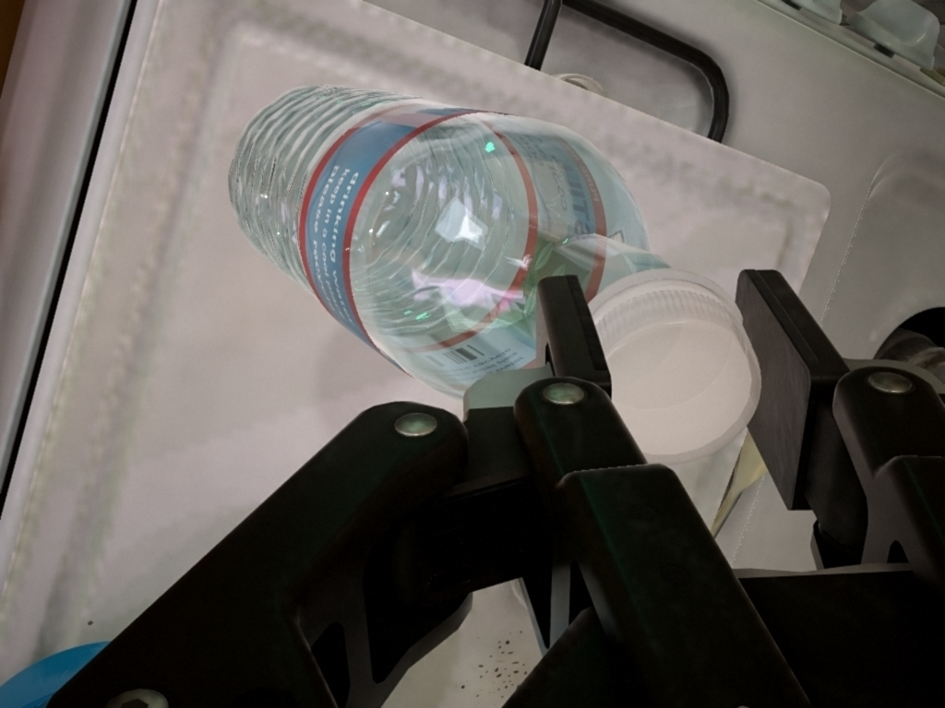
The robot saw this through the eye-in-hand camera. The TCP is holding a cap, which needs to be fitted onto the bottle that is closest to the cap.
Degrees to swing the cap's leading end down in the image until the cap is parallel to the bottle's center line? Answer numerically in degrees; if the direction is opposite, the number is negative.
+22

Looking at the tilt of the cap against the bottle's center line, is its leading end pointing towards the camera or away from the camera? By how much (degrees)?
15 degrees away

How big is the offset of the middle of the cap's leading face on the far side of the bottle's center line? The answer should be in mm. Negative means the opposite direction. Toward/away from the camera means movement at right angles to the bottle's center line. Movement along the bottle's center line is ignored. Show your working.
Leading end at (656, 347), bottle at (627, 319)
Gap along the axis ≈ 15.6 mm
Pushed straight on, it lands at (605, 324)
Its miss has a component of 17.7 px towards the camera
Scale that way ≈ 4.66 px/mm
Offset = 17.7 / 4.66 = 3.8 mm
Answer: -3.8

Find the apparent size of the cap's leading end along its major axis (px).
178

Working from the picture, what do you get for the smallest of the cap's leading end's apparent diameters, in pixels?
148

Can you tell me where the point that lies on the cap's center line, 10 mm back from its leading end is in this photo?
(668, 379)

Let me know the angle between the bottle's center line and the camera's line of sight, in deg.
36

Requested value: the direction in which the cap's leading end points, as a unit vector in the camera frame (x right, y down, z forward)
[-0.02, -0.51, 0.86]

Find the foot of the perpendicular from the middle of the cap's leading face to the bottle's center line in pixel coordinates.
(679, 342)

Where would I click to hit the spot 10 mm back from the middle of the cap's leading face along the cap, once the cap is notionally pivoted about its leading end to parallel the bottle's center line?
(694, 364)
